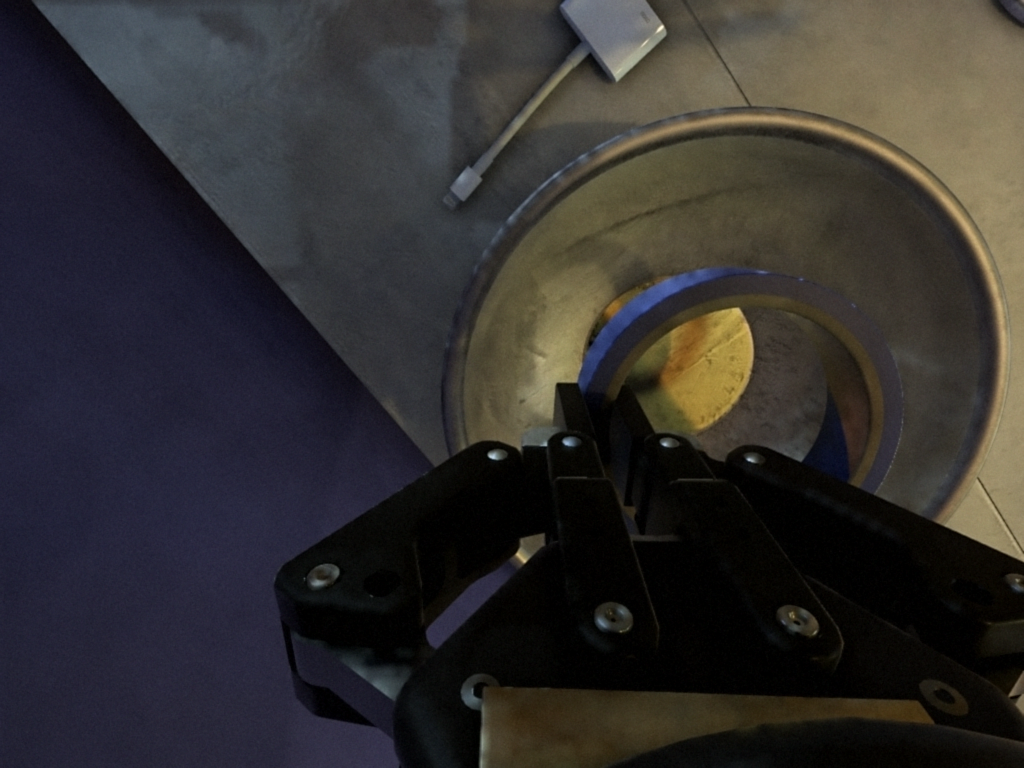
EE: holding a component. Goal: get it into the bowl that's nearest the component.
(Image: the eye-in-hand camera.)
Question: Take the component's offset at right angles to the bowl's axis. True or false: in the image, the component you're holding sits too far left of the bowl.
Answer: True
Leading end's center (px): (712, 408)
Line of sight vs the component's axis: 26°
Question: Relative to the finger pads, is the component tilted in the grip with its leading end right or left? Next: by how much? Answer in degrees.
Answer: Right, 3°
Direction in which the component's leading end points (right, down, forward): [0.05, -0.28, 0.96]
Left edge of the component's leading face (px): (573, 406)
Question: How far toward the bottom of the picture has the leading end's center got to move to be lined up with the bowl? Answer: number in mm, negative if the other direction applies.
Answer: 3.9
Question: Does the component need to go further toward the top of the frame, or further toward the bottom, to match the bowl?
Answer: Further toward the bottom
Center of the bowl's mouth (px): (714, 410)
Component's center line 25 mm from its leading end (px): (738, 435)
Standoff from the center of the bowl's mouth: 8.7 mm
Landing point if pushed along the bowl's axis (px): (704, 400)
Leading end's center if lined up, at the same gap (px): (722, 419)
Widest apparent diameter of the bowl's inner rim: 552 px
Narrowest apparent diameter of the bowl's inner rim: 491 px
